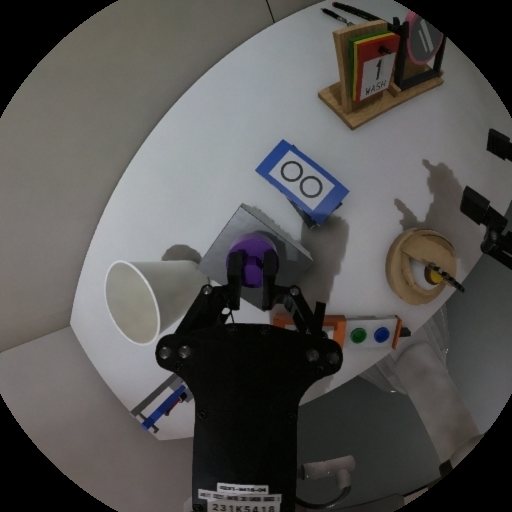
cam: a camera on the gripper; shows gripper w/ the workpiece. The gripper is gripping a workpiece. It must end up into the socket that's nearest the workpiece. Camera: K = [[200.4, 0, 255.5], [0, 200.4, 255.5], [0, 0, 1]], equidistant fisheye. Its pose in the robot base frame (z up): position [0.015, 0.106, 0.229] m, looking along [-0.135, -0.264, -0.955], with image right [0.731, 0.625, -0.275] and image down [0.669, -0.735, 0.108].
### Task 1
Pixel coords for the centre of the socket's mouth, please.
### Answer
[252, 270]
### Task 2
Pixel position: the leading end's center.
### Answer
[253, 255]
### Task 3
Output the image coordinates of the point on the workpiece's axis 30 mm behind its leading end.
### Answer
[251, 272]
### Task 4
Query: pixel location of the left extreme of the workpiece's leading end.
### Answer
[229, 253]
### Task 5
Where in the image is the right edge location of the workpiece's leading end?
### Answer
[277, 257]
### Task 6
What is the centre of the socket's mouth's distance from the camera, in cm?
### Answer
19.3 cm
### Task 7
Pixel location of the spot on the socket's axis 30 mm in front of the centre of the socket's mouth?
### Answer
[251, 286]
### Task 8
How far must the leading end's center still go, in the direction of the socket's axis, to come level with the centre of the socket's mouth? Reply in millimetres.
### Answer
26 mm
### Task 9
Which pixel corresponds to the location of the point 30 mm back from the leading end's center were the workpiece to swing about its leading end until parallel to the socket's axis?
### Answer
[251, 273]
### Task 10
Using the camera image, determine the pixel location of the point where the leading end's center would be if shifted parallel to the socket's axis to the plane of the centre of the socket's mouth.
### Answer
[253, 244]
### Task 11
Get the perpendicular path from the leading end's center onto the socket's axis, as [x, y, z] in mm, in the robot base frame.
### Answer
[13.5, -21.5, -6.6]
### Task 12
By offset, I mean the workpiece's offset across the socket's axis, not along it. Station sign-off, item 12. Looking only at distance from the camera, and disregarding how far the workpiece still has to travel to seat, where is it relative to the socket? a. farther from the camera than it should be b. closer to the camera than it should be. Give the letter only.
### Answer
b
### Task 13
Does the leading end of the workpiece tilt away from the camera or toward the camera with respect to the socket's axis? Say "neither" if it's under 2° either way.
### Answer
neither
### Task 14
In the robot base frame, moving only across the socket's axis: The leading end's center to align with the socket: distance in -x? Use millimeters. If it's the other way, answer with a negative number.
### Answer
-13
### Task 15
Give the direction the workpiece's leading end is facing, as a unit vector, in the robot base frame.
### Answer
[-0.37, 0.04, -0.93]
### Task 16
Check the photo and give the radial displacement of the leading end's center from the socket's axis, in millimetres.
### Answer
26 mm
